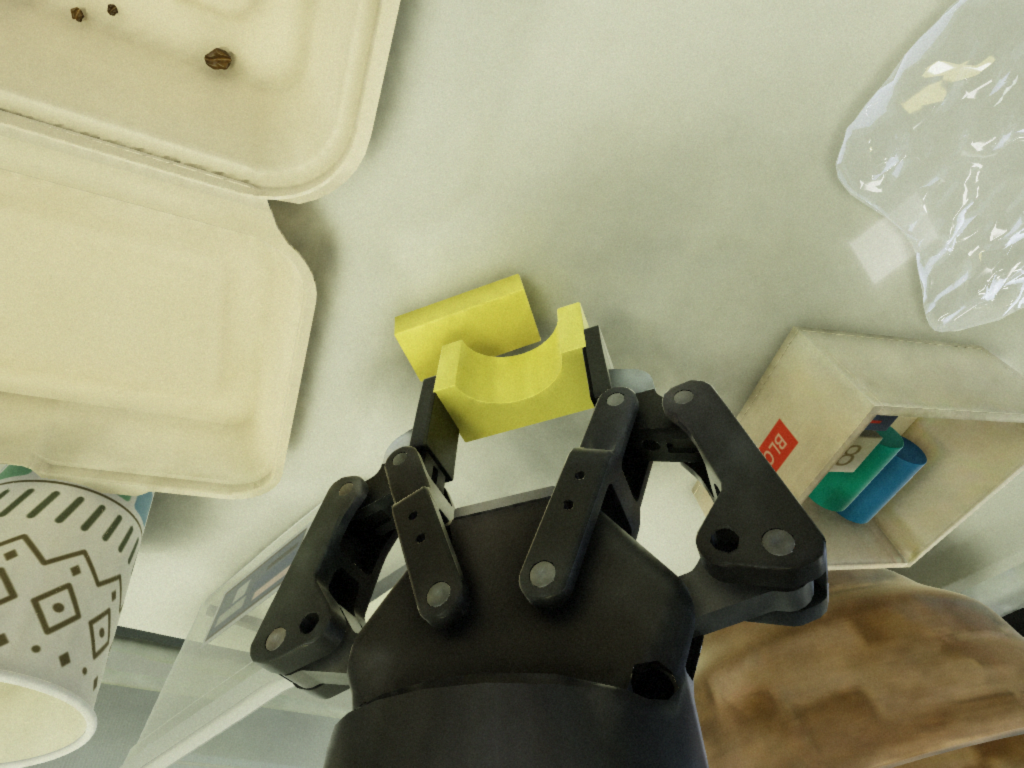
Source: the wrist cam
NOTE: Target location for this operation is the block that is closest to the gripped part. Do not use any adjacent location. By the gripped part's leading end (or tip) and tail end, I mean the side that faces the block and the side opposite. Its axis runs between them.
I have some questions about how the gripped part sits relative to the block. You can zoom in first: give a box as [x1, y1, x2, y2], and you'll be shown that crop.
[360, 160, 810, 610]
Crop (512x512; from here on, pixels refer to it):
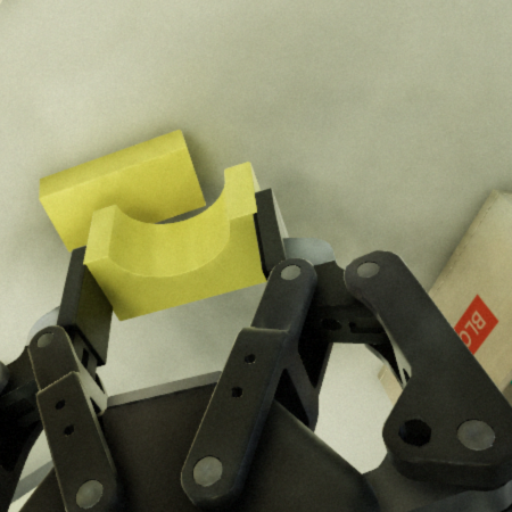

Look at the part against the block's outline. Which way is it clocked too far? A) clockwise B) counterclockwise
B

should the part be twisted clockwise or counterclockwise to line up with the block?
clockwise

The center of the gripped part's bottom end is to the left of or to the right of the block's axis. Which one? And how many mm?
Right, 20.1 mm

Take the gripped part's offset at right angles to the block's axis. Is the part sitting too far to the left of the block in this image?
No

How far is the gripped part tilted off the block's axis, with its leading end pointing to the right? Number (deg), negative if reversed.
+10

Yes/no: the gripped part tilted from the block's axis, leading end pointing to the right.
Yes

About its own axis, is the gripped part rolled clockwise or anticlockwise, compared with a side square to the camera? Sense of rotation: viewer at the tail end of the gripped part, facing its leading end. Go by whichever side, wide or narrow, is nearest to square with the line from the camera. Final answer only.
Anticlockwise
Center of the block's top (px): (125, 202)
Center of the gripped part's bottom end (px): (183, 217)
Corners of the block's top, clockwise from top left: (37, 198), (187, 145), (207, 206), (68, 254)
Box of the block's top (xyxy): [37, 145, 207, 254]
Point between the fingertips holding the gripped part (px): (179, 232)
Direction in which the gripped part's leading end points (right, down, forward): [0.02, -0.64, 0.77]
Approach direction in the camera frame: [-0.16, -0.63, 0.76]
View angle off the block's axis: 35 degrees
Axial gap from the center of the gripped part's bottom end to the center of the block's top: 19.1 mm
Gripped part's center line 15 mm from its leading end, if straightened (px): (190, 243)
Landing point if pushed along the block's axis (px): (175, 189)
